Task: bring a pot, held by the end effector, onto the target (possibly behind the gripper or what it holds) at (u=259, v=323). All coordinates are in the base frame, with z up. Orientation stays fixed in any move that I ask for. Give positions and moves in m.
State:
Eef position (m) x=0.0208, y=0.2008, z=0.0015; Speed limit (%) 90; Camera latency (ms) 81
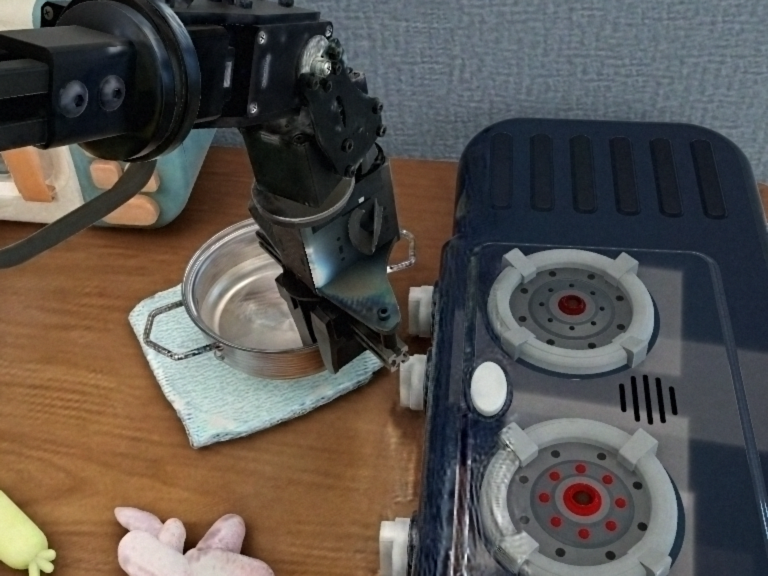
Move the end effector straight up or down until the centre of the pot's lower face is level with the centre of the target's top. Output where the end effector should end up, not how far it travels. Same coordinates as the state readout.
x=0.0208, y=0.2008, z=-0.0144
